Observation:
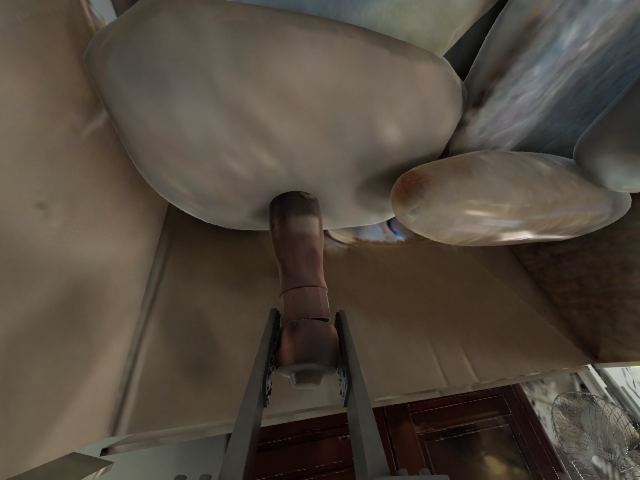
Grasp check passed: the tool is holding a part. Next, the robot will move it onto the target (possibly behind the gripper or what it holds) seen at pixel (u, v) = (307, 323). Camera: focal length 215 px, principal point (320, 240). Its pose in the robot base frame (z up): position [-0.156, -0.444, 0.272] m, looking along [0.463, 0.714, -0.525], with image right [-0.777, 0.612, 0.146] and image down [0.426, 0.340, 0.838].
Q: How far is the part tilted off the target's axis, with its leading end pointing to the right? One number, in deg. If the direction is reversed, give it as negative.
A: 8
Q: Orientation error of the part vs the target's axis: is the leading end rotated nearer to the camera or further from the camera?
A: Further
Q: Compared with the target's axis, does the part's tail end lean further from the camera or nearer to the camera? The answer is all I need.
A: Nearer
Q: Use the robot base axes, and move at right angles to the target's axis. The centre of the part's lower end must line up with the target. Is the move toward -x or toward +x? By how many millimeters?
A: 1.3 mm +x
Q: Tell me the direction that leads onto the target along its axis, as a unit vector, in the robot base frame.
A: [0.00, 0.00, -1.00]
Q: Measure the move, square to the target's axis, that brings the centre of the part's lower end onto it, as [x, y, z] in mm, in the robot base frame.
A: [1.3, 1.9, 0.0]
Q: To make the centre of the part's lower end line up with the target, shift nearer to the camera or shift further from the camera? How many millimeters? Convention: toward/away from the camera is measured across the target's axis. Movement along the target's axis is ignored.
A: Unclear from this view: probably between 5.0 mm nearer and 9.0 mm further. A closer look or another angle would help.
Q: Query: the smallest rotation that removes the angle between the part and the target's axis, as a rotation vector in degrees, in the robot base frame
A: [-15, 2, 0]
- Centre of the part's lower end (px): (307, 332)
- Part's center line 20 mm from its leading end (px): (306, 365)
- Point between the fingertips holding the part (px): (307, 322)
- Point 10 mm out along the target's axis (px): (308, 339)
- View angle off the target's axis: 79 degrees
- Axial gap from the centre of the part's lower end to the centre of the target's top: 5.9 mm
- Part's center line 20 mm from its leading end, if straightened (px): (311, 366)
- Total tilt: 16 degrees
